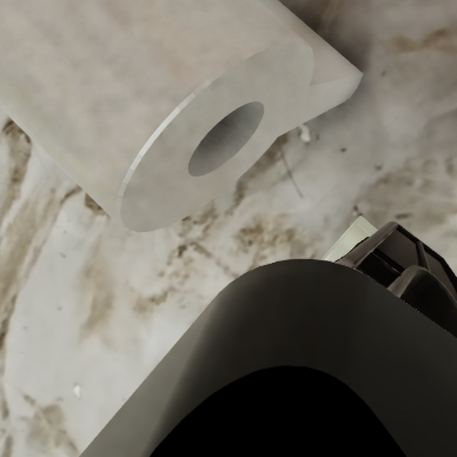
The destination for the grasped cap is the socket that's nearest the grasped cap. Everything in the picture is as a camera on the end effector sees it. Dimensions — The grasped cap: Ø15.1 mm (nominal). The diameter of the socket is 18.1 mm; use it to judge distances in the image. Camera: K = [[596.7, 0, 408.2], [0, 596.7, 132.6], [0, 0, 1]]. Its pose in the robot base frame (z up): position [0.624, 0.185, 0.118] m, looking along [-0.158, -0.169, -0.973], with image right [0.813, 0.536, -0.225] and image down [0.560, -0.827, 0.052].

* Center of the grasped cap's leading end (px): [332, 247]
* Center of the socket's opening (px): [227, 139]
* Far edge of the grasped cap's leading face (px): [331, 246]
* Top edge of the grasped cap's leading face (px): [360, 215]
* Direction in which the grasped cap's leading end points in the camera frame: [-0.75, -0.66, 0.01]
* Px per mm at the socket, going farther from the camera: 1.9
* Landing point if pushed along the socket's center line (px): [221, 145]

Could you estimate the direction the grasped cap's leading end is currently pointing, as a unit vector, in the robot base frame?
[-0.98, 0.15, 0.13]

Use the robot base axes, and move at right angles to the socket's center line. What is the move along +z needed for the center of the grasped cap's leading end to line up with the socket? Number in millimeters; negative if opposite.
-0.5

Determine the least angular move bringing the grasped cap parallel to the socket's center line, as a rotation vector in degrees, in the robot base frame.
[-1, -7, 2]

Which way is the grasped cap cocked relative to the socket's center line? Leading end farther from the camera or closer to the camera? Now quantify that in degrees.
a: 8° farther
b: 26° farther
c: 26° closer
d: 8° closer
d

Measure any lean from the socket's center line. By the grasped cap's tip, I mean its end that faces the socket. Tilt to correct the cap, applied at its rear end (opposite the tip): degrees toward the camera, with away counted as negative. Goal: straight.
8°
